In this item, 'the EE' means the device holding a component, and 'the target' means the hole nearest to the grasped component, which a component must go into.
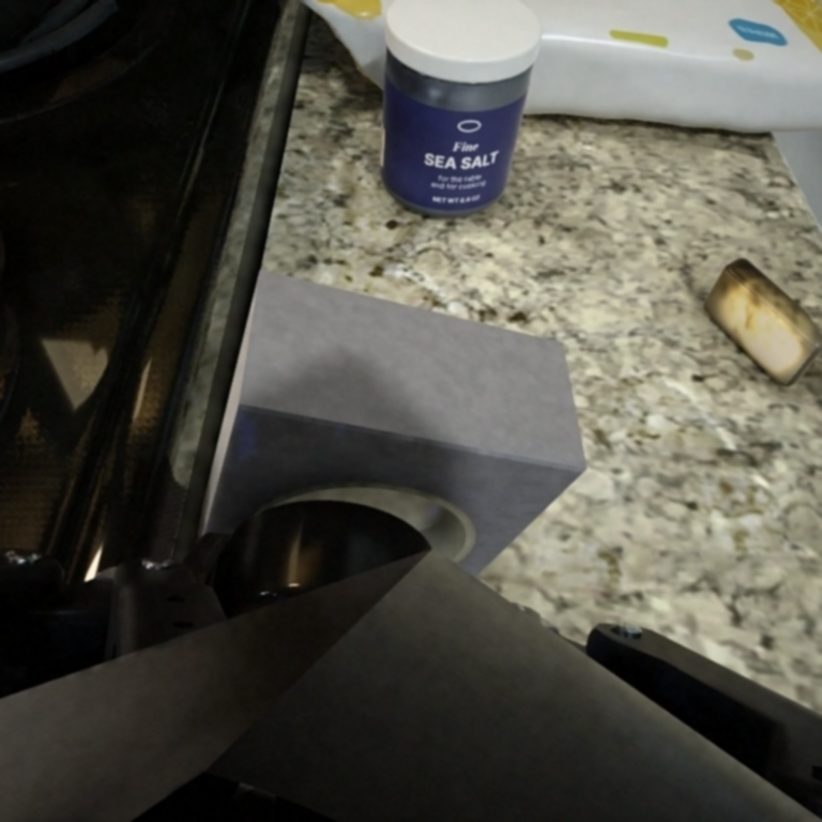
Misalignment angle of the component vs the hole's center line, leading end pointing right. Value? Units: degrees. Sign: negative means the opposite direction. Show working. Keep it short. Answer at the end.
Leading end at (332, 562)
10 mm back along its center line: (328, 603)
If it were straight, that would be at (330, 606)
The difference has a component of 1.9 px left
At about 4.74 px/mm, that's 1.9 / 4.74 = 0.4 mm
Its back end leans asin(0.4 / 10) = 2° that way, so its leading end points right
Final answer: 2
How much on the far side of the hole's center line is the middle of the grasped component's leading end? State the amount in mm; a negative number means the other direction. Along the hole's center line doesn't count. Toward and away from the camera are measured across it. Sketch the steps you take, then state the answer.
Leading end at (332, 562), hole at (361, 540)
Gap along the axis ≈ 9.2 mm
Pushed straight in, it lands at (334, 525)
Its miss has a component of 14.3 px towards the camera
Scale that way ≈ 1.97 px/mm
Offset = 14.3 / 1.97 = 7.3 mm
Final answer: -7.3
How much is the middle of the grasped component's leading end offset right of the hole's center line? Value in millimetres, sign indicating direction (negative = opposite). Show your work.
Leading end at (332, 562), hole at (361, 540)
Gap along the axis ≈ 9.2 mm
Pushed straight in, it lands at (334, 525)
Its miss has a component of 27.3 px left
Scale that way ≈ 4.3 px/mm
Offset = 27.3 / 4.3 = 6.3 mm
Final answer: -6.3
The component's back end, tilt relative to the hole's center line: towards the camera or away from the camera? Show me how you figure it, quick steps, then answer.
If it were straight, the component would be seen about 65° from end-on
It's seen about 57° from end-on
Its back end leans 65 - 57 = 8° towards the camera, so its leading end points away from the camera
Final answer: Towards
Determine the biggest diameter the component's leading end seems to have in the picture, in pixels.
208
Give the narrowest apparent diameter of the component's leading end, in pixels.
115
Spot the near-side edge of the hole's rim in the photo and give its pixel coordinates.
(364, 486)
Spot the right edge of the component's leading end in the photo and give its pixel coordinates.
(435, 568)
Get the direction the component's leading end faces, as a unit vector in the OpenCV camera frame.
[0.01, -0.70, 0.71]
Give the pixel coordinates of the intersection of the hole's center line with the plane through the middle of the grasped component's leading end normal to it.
(360, 576)
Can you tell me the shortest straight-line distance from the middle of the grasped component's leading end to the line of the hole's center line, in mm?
9.7
